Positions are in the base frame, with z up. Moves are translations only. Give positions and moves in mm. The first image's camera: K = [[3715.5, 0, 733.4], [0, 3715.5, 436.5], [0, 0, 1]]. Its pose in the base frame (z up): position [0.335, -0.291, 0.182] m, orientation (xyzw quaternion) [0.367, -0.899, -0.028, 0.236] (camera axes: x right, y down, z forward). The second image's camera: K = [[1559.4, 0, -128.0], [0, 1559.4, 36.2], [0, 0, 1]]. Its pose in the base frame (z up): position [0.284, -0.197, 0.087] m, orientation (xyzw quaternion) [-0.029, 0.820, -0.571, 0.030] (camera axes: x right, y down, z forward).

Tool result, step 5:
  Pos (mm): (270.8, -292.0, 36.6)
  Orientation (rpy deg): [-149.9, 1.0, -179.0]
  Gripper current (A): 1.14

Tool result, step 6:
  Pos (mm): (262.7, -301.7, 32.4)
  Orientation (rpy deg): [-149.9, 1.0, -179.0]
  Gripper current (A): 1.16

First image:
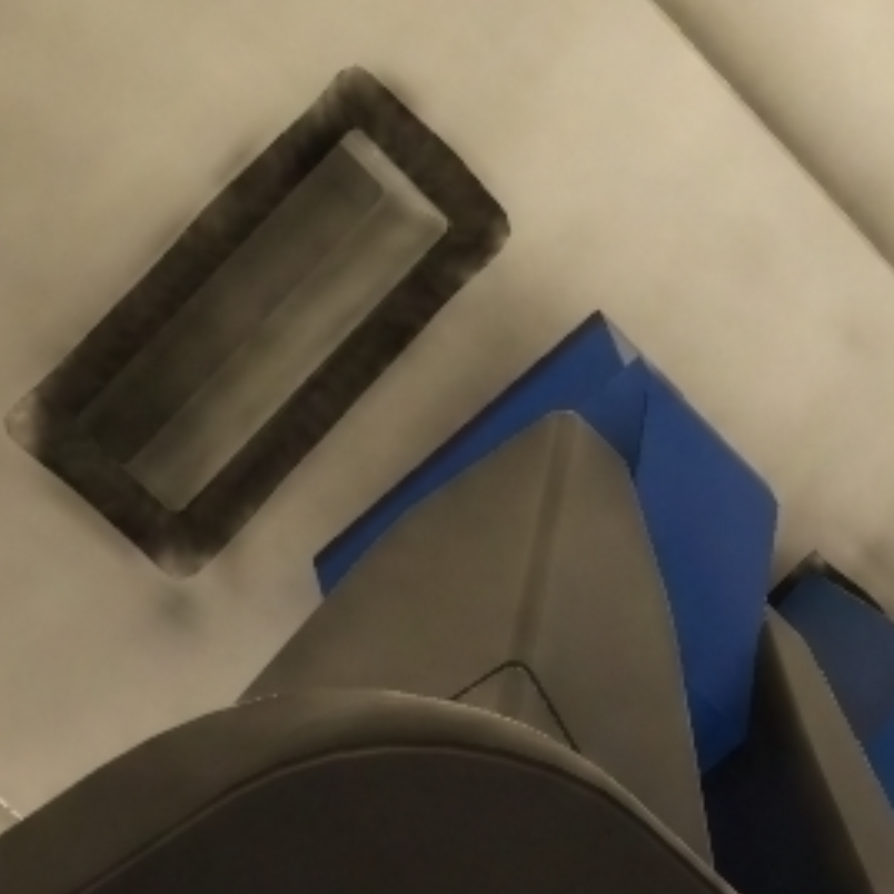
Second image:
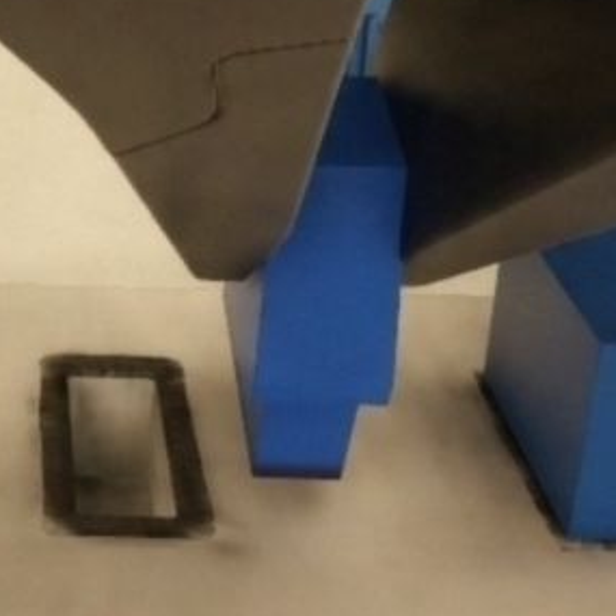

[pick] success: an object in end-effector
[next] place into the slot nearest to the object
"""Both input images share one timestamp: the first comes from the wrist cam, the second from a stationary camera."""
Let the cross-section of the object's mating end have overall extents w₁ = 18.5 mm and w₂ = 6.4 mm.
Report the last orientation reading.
[-149.9, 1.0, -179.0]
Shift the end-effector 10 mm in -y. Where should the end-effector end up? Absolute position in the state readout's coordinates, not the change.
(262.7, -311.7, 32.4)
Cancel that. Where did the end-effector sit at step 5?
(270.8, -292.0, 36.6)
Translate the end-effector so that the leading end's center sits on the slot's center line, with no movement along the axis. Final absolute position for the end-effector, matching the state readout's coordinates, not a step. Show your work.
Now at (262.7, -301.7, 32.4)
Move by (12.3, 2.2, 0.0)
x: 262.7 + 12.3 = 275.0
y: -301.7 + 2.2 = -299.5
z: 32.4 + 0.0 = 32.4
=> (275.0, -299.5, 32.4)
